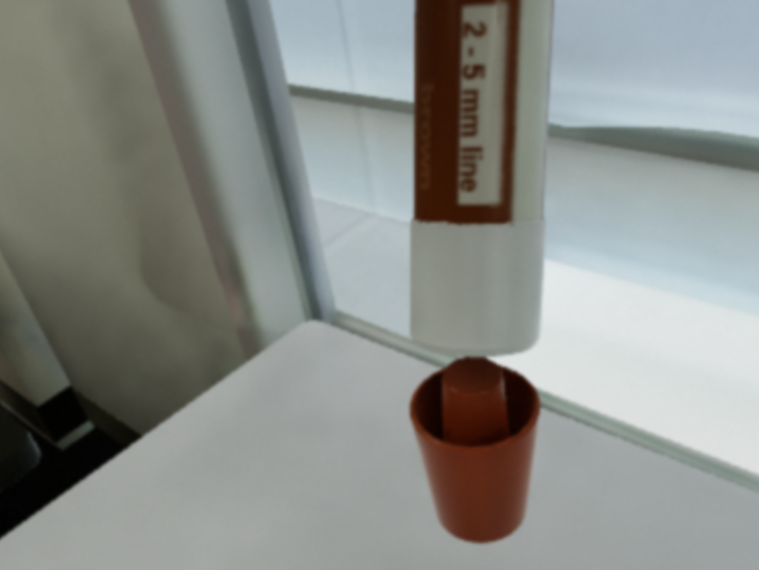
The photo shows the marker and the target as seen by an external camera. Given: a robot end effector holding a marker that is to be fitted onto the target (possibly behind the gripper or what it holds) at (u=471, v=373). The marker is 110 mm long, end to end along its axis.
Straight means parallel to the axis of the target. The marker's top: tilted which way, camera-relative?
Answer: Away from the camera.
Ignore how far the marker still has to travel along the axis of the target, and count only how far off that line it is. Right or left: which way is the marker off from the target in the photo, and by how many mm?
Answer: Right, 0.6 mm
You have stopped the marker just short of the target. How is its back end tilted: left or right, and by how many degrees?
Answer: Right, 5°
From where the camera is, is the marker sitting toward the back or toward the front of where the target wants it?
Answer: back
